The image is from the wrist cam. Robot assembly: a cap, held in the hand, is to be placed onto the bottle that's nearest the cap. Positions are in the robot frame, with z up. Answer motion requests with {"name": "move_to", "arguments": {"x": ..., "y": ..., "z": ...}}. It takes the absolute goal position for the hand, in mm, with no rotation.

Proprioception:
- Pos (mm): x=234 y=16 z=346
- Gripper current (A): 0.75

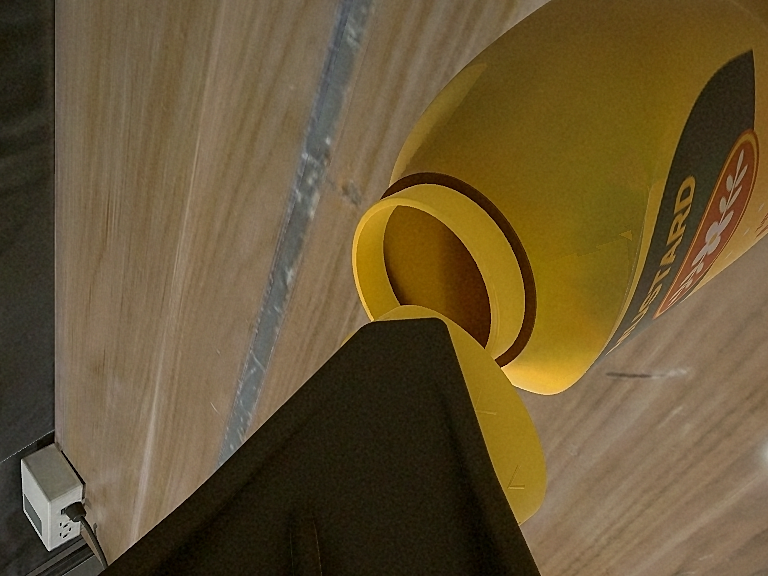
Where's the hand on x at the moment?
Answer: 234
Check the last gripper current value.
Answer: 0.75 A
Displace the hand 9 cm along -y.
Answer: {"name": "move_to", "arguments": {"x": 234, "y": -74, "z": 346}}
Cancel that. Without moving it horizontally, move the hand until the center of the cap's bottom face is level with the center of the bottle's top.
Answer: {"name": "move_to", "arguments": {"x": 234, "y": 16, "z": 334}}
